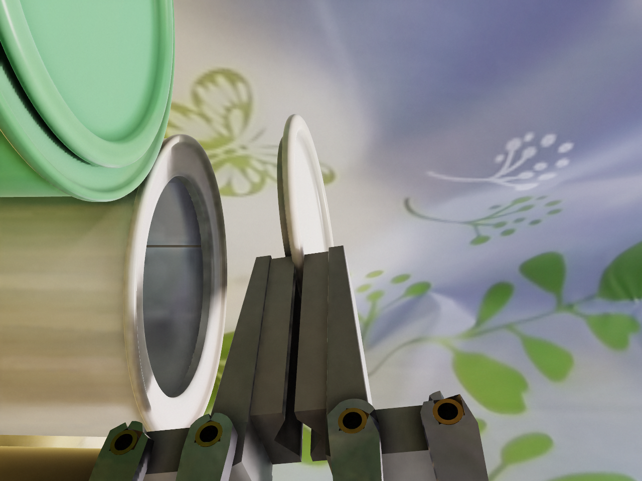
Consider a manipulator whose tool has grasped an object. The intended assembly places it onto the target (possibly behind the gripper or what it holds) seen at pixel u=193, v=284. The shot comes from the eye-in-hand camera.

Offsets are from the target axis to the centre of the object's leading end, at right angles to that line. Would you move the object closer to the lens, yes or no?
Yes
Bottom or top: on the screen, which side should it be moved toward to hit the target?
bottom
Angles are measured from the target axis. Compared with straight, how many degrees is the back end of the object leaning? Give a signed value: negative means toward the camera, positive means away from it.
-4°
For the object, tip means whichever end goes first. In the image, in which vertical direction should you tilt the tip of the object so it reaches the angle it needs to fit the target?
Up
